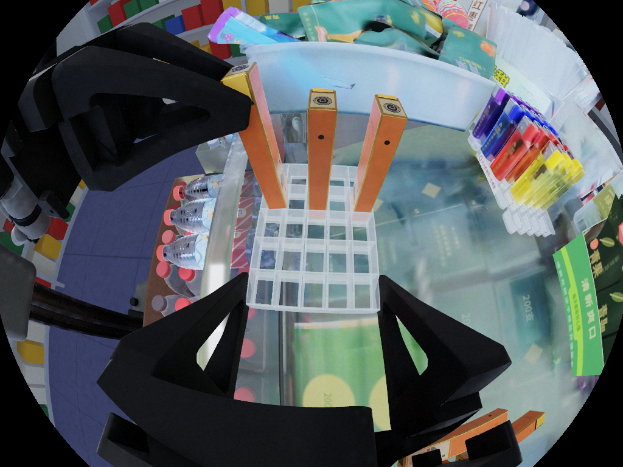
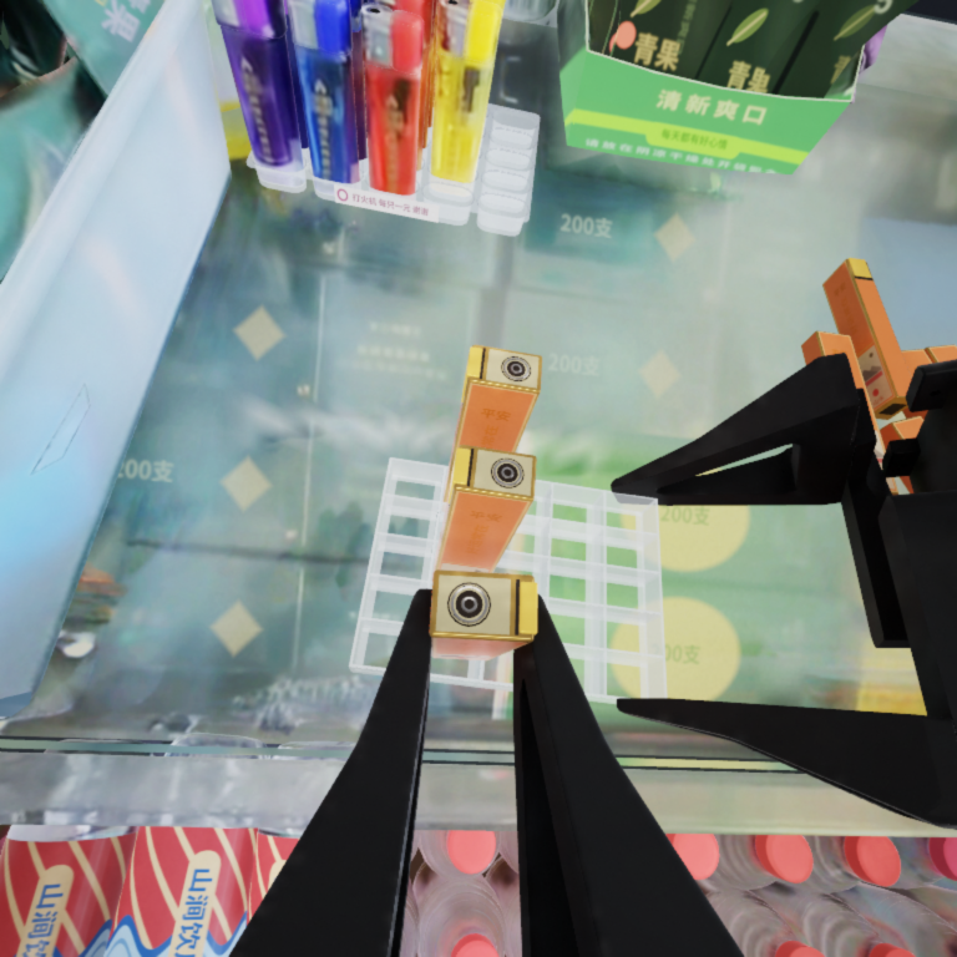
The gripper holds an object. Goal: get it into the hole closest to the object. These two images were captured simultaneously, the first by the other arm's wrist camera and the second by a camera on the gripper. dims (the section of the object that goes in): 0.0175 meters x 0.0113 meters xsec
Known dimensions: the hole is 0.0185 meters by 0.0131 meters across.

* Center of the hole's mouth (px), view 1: (273, 196)
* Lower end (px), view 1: (278, 198)
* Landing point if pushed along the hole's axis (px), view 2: (460, 640)
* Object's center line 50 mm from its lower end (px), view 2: (471, 623)
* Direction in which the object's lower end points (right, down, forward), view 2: [-0.07, 0.35, 0.94]
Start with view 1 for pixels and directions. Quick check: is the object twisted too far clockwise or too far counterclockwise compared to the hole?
counterclockwise
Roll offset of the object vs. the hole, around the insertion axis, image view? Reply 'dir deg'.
ccw 4
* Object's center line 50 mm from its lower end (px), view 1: (257, 131)
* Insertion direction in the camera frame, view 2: [-0.14, 0.43, 0.89]
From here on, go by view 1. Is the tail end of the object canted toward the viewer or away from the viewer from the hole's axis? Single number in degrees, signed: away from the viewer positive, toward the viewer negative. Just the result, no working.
5
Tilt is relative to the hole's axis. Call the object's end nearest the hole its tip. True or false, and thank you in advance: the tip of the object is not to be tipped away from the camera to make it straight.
False
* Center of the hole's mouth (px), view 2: (451, 653)
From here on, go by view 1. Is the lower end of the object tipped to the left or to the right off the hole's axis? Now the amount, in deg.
Right, 4°
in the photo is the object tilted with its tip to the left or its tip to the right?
right
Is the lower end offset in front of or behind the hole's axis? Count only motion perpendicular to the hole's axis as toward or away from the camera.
In front
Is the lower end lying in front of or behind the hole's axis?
In front
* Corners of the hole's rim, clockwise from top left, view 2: (423, 627), (483, 635), (479, 679), (417, 671)
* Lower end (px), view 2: (461, 640)
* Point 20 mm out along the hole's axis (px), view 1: (268, 175)
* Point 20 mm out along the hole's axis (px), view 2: (458, 642)
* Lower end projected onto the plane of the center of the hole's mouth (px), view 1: (279, 199)
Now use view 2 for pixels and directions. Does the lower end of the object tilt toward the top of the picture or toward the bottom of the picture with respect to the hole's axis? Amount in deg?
Up, 5°
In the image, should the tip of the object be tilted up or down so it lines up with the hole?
down
